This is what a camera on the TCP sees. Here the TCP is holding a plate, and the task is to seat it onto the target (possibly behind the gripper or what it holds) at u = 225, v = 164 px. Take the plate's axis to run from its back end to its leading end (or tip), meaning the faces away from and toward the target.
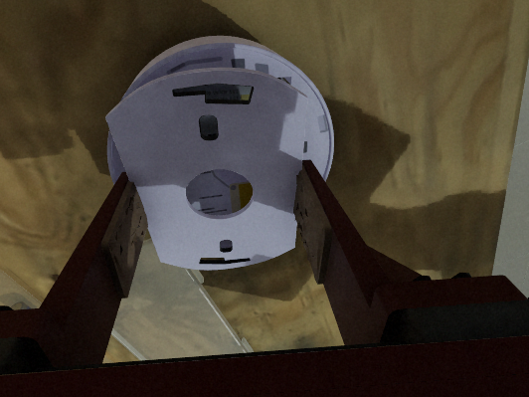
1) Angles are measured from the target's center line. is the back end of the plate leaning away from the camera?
yes
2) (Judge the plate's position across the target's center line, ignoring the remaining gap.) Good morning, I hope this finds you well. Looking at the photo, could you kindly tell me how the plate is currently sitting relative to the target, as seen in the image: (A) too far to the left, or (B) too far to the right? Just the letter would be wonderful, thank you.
A
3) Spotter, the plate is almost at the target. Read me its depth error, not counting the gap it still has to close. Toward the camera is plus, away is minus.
+1 mm
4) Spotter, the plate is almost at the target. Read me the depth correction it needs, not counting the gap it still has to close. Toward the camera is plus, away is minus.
-1 mm
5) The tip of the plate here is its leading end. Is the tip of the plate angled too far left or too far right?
Too far right
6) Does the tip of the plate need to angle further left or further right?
Further left
